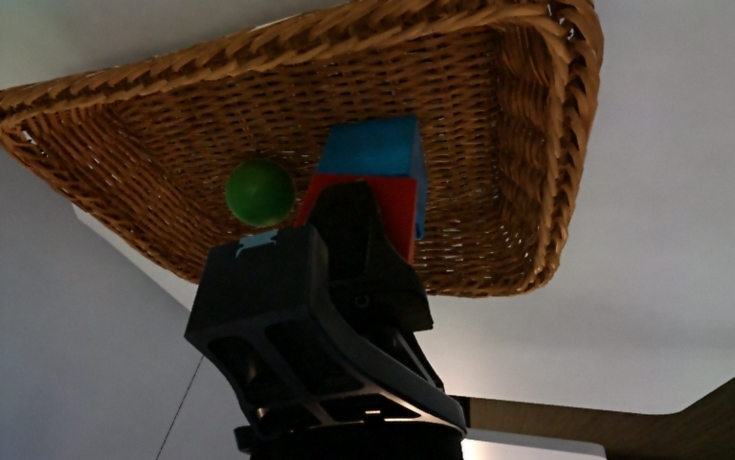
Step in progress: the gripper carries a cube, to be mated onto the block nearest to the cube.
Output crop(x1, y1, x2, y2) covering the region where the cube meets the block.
crop(250, 90, 450, 290)
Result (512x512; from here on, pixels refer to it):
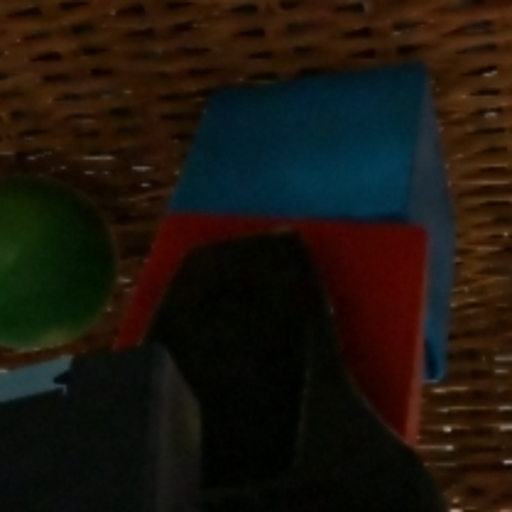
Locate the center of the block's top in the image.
(308, 313)
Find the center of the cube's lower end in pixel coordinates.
(303, 307)
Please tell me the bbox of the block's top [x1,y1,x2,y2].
[153, 209, 446, 392]
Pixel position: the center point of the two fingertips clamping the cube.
(273, 366)
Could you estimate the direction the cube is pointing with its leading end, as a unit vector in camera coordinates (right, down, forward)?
[0.16, -0.76, 0.63]
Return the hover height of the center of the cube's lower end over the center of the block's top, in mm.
1 mm
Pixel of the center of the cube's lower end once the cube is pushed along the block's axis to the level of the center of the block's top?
(304, 302)
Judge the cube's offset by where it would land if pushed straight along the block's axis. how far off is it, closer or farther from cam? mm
closer, 3 mm
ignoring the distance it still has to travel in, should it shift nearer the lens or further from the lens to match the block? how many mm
further from the lens, 3 mm
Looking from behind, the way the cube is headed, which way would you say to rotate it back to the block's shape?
Counterclockwise.
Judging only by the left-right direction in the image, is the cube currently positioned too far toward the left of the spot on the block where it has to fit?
Yes
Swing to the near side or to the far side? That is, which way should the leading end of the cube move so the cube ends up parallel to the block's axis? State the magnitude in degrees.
0°
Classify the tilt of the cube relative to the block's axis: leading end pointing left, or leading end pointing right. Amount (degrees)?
0°
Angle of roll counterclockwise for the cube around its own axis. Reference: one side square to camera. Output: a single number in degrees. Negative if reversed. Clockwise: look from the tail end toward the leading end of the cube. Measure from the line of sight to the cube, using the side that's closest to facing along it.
+13
